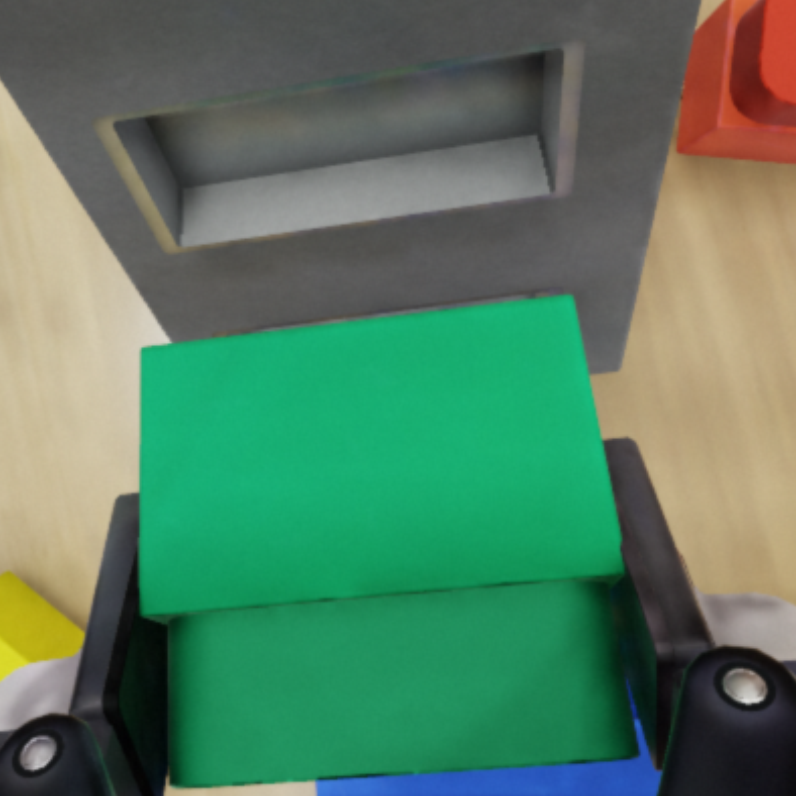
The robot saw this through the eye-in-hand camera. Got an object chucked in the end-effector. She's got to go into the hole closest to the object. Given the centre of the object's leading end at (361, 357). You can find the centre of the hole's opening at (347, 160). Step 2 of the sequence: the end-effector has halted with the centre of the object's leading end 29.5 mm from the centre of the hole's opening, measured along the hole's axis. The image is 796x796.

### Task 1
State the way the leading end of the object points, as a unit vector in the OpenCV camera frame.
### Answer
[-0.06, -0.90, 0.42]
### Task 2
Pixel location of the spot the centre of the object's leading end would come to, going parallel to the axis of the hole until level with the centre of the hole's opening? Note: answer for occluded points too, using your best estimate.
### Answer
(347, 204)
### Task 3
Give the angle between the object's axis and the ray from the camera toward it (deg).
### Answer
69.8°
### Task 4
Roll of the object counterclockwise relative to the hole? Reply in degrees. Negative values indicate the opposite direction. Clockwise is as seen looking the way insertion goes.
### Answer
-0.6
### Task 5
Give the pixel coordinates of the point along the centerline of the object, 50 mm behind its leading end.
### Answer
(395, 703)
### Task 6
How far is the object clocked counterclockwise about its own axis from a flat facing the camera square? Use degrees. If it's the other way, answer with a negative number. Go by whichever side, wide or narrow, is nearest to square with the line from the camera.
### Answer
4.3
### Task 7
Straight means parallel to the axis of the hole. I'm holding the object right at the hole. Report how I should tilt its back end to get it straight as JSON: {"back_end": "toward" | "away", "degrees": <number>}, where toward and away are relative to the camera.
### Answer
{"back_end": "toward", "degrees": 6.4}
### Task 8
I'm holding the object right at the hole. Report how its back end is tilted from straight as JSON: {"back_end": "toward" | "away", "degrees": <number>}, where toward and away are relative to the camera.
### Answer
{"back_end": "away", "degrees": 6.4}
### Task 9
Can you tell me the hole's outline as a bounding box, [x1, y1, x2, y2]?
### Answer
[110, 47, 564, 248]
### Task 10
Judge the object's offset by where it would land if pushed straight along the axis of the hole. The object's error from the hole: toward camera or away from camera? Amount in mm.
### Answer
Away from camera, 12 mm.
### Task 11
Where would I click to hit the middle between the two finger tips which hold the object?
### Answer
(377, 495)
